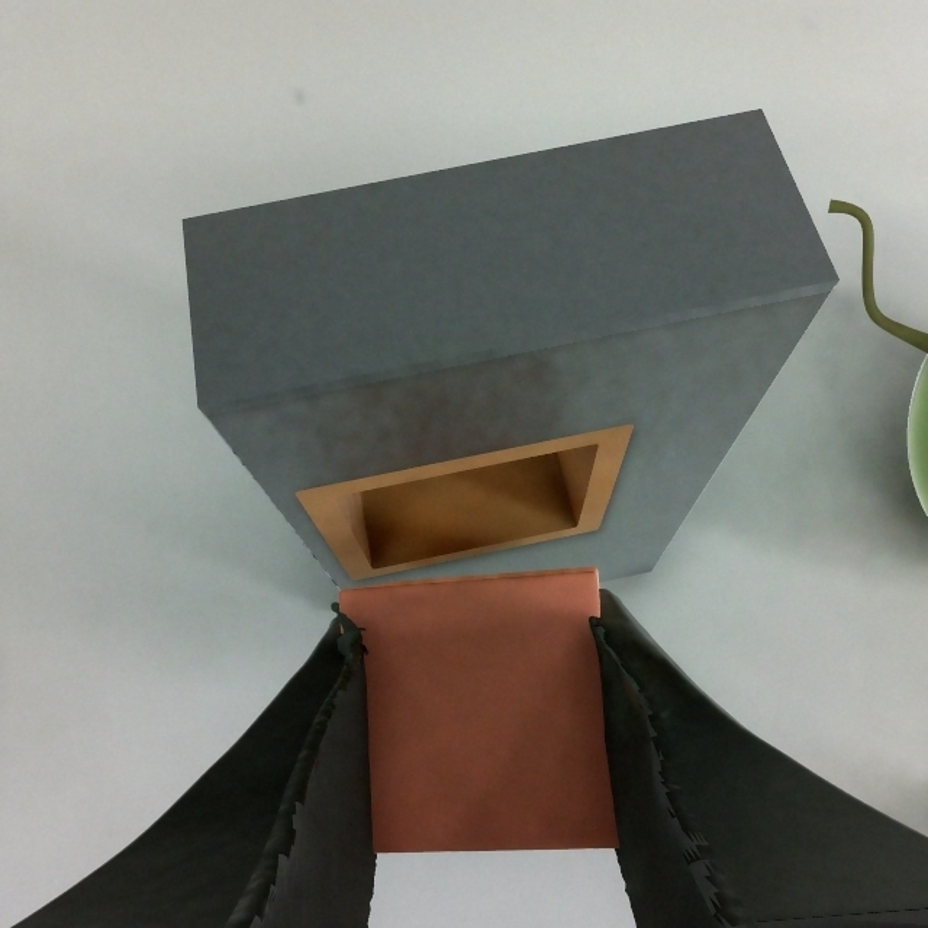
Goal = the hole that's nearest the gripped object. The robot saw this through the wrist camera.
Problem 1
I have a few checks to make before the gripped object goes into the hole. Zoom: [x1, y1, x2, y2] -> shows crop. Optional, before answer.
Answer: [160, 310, 720, 870]
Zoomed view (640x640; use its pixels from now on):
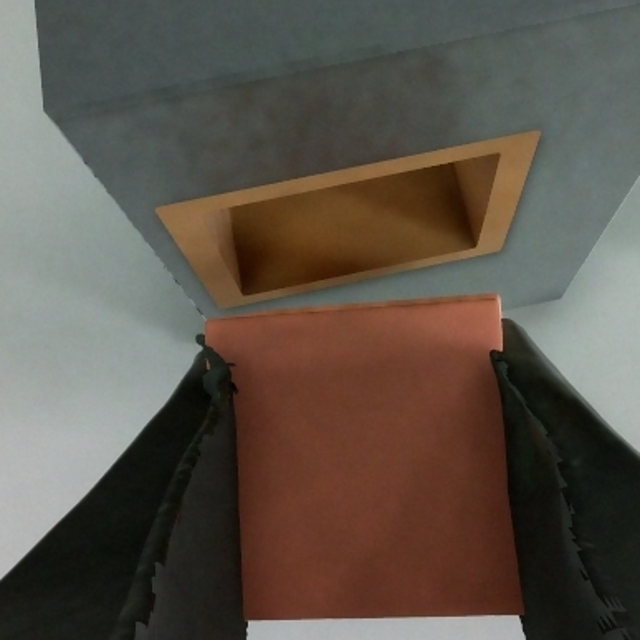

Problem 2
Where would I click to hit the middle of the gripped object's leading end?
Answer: (368, 304)

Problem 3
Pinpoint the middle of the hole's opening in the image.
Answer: (356, 233)

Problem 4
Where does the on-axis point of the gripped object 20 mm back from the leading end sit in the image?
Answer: (380, 458)

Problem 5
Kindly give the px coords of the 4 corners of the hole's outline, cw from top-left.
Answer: (196, 214), (502, 151), (476, 248), (243, 296)

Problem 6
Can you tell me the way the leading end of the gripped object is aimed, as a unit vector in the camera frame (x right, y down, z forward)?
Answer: [-0.08, -0.99, 0.12]

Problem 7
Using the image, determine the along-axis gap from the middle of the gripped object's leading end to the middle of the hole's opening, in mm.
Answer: 9.2

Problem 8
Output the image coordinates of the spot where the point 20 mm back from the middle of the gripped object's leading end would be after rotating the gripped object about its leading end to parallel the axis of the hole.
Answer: (400, 457)

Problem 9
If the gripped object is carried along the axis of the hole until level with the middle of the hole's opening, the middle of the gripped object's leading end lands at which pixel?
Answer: (354, 240)

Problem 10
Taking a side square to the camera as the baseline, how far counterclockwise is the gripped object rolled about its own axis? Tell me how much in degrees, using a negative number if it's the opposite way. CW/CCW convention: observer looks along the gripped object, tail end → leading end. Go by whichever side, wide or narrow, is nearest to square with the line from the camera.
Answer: 8.2

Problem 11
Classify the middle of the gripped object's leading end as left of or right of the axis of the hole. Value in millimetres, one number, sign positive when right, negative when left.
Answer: -0.5

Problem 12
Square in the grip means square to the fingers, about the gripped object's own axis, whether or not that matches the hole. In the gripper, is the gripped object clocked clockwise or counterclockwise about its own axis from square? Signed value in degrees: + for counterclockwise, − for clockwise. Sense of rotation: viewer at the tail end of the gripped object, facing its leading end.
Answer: 7.2

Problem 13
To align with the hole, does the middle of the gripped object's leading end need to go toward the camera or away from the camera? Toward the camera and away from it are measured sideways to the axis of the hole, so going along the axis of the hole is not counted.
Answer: Toward

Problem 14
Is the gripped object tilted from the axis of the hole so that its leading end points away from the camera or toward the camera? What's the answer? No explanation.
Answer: Toward

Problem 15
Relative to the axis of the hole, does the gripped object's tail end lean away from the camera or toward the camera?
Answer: Away

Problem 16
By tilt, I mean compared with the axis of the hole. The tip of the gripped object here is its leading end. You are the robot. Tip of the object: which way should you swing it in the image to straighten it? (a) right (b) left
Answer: b

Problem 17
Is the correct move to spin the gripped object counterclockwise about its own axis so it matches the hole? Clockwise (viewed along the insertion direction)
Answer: No

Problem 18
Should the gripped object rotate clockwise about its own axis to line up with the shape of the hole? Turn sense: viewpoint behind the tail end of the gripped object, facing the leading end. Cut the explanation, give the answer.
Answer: Yes
